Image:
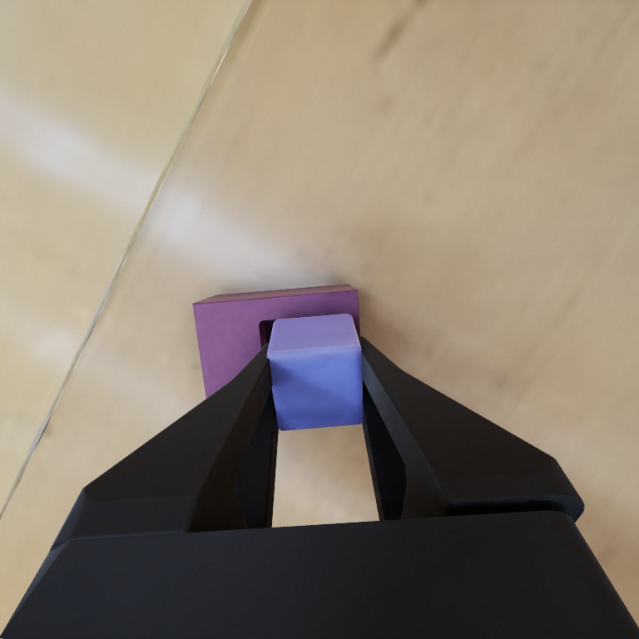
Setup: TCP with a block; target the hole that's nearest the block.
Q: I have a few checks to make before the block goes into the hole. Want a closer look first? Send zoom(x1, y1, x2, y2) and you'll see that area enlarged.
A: zoom(270, 300, 450, 480)
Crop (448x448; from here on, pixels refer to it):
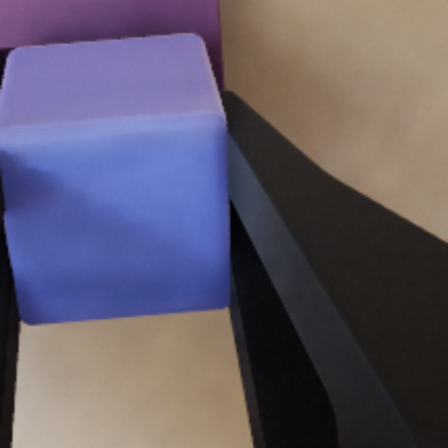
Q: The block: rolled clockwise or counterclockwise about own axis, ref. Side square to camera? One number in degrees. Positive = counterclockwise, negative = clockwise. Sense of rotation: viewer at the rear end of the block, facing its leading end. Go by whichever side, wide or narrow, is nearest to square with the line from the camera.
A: +2
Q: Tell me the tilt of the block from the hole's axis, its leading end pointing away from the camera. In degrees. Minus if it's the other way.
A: -15
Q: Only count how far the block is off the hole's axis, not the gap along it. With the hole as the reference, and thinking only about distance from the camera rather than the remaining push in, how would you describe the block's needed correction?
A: Further from the camera
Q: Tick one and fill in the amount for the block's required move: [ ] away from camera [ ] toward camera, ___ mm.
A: Away from camera, 5 mm
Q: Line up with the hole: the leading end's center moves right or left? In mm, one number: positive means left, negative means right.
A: +5
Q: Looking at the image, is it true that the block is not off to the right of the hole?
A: No
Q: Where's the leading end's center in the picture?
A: (112, 126)
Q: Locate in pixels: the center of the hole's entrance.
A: (80, 145)
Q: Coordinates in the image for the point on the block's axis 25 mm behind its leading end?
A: (117, 224)
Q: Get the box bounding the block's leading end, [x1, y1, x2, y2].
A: [7, 28, 208, 216]
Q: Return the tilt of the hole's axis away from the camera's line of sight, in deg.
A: 16°
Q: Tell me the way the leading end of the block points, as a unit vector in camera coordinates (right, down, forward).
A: [-0.03, -0.41, 0.91]
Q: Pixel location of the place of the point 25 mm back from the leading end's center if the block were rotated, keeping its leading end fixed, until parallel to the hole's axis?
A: (116, 178)
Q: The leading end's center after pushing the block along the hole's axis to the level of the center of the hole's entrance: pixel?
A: (112, 117)
